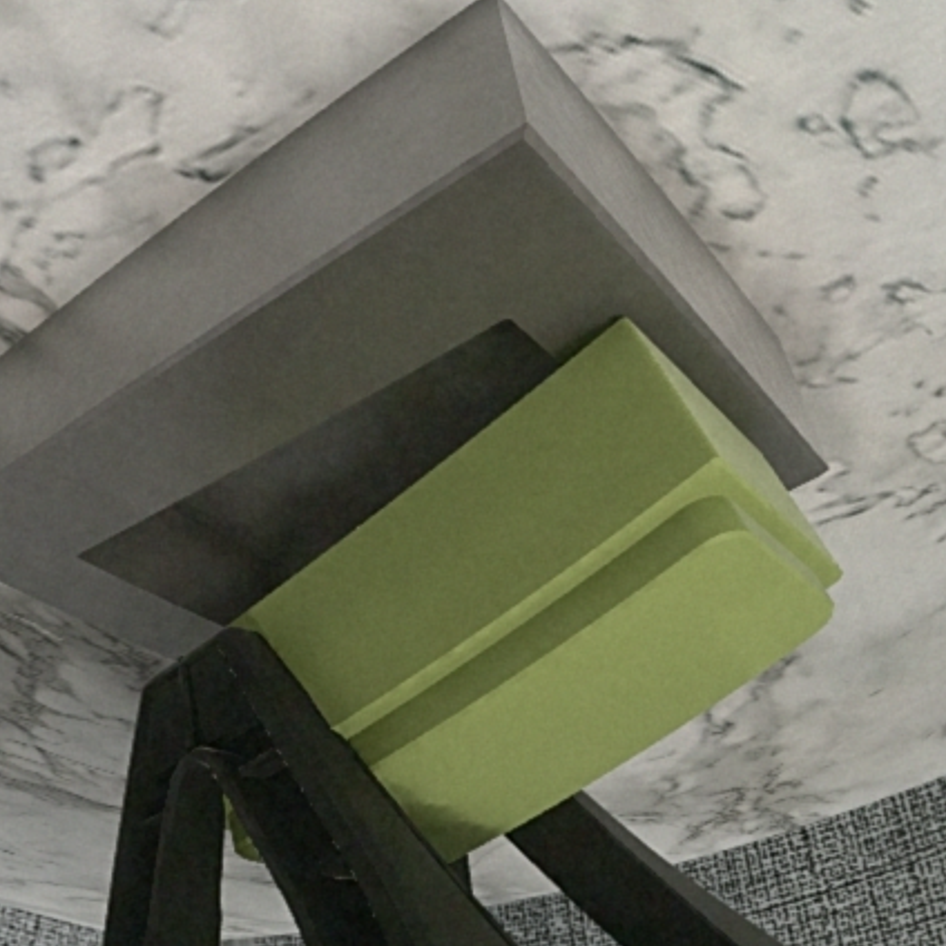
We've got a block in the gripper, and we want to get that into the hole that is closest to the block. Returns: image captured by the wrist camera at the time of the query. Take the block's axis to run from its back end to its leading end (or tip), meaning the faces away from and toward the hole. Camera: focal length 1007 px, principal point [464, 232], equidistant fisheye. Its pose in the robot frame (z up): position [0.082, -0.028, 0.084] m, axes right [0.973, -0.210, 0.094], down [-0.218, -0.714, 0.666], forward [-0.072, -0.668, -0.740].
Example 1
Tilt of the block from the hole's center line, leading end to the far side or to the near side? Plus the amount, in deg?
Far side, 8°

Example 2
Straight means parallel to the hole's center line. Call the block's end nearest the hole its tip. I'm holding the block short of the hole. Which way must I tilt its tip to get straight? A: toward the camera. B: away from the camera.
A

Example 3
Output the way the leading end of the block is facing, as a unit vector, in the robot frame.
[-0.22, -0.09, -0.97]

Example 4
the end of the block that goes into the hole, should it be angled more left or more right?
right

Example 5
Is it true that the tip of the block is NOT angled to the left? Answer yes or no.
no

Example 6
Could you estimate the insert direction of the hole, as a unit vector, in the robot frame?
[0.00, 0.00, -1.00]

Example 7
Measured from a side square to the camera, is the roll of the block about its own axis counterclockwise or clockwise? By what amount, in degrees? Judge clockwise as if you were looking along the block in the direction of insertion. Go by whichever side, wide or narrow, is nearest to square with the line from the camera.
Counterclockwise, 26°

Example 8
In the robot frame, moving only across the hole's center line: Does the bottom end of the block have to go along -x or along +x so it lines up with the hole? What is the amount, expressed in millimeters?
-x, 11.4 mm

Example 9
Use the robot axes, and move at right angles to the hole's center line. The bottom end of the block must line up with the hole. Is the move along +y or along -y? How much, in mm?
+y, 1.3 mm

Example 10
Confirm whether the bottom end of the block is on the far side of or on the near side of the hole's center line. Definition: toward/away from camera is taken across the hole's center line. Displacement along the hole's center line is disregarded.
Near side

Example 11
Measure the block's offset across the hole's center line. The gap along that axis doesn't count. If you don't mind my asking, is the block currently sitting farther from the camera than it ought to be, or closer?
closer

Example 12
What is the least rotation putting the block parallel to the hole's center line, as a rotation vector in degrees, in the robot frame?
[5, -13, 0]
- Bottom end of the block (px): [466, 570]
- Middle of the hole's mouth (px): [358, 520]
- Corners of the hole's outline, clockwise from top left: [74, 556], [508, 316], [674, 464], [265, 645]
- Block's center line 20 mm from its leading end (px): [526, 725]
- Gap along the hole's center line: 8.1 mm
